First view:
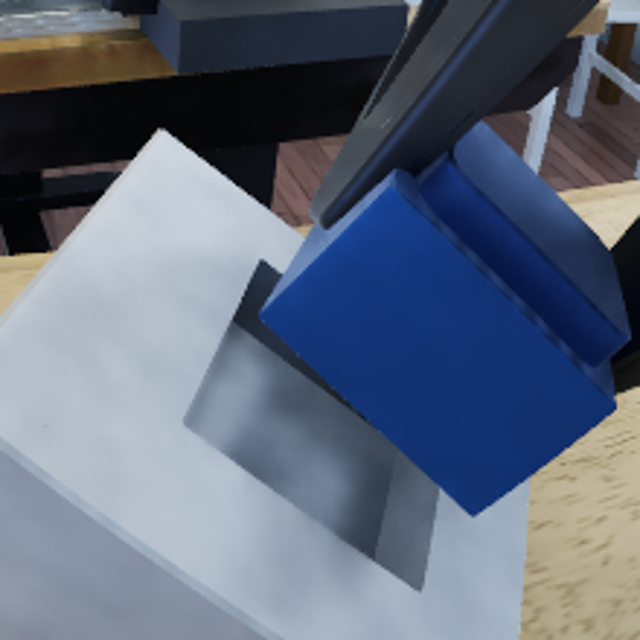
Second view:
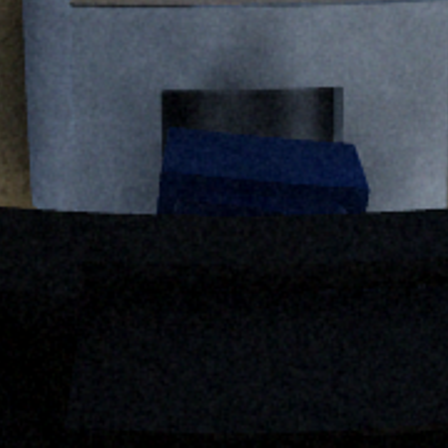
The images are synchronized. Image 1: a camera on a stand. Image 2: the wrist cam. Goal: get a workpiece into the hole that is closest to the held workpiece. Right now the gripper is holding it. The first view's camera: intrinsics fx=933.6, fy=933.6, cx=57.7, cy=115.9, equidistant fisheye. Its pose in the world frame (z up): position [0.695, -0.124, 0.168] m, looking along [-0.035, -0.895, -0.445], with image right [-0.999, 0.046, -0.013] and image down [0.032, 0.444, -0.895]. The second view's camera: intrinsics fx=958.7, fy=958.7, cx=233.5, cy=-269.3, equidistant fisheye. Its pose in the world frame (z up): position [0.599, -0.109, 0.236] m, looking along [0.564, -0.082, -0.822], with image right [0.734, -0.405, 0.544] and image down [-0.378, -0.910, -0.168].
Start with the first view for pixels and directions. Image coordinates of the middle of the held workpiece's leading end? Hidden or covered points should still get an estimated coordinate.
(391, 351)
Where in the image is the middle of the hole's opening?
(337, 414)
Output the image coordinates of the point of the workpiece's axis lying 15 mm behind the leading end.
(485, 266)
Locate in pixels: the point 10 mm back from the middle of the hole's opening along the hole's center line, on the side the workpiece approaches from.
(395, 364)
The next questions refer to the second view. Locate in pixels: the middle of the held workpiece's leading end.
(251, 217)
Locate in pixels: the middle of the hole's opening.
(252, 175)
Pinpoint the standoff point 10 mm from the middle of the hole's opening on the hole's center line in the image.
(256, 192)
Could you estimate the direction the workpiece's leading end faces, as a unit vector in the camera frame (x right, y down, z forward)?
[0.00, 0.05, 1.00]
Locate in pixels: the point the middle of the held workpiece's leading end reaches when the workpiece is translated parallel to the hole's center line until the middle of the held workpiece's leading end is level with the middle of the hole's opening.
(248, 203)
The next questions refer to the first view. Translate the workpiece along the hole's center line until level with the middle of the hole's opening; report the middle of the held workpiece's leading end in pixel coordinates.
(349, 388)
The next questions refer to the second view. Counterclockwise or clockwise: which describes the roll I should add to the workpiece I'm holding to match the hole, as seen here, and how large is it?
Counterclockwise, 7°.
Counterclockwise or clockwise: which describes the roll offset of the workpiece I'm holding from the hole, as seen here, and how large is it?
Clockwise, 7°.
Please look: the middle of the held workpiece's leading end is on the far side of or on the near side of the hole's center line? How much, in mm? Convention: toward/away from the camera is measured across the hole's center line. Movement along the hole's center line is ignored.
5 mm to the far side
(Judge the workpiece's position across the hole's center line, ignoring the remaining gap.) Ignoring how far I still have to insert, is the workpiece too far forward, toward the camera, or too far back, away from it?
It's too far back.
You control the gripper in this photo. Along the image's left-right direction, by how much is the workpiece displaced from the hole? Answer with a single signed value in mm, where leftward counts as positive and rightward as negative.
+2 mm
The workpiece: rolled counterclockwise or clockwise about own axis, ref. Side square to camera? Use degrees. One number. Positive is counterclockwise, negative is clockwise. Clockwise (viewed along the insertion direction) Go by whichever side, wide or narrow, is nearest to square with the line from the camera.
-9
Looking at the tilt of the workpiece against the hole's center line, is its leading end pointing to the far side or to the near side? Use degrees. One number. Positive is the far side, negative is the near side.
-5
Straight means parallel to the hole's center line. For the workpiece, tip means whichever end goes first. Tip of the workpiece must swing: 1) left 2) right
1
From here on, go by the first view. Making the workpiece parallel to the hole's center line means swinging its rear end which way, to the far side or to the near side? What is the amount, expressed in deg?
6° to the near side
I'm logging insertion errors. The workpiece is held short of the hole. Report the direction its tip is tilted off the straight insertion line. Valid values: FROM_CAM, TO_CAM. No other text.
TO_CAM
